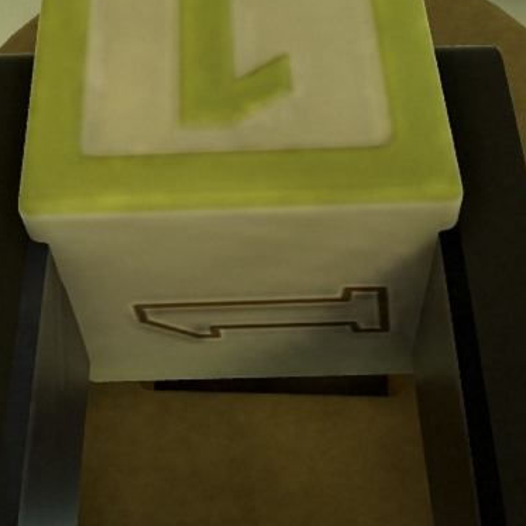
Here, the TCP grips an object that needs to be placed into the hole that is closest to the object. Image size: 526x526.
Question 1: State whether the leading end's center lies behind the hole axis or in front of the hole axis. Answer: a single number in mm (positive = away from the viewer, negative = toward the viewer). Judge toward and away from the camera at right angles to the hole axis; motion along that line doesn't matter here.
-7.2
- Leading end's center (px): [246, 224]
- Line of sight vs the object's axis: 29°
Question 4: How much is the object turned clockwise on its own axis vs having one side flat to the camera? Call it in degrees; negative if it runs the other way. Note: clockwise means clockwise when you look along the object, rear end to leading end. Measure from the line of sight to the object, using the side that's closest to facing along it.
-1
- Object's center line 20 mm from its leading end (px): [241, 101]
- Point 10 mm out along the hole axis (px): [269, 233]
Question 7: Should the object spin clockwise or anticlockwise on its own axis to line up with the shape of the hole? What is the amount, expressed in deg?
Clockwise, 3°
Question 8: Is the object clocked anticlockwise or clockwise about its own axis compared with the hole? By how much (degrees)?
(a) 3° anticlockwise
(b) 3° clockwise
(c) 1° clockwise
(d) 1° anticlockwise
a
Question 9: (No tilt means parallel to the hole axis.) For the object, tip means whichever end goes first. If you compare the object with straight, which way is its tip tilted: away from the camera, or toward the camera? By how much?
Toward the camera, 11 degrees
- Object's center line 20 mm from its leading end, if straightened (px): [242, 143]
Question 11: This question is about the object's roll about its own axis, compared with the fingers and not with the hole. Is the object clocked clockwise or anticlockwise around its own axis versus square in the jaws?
Anticlockwise
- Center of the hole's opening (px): [269, 258]
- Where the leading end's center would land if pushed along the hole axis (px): [251, 316]
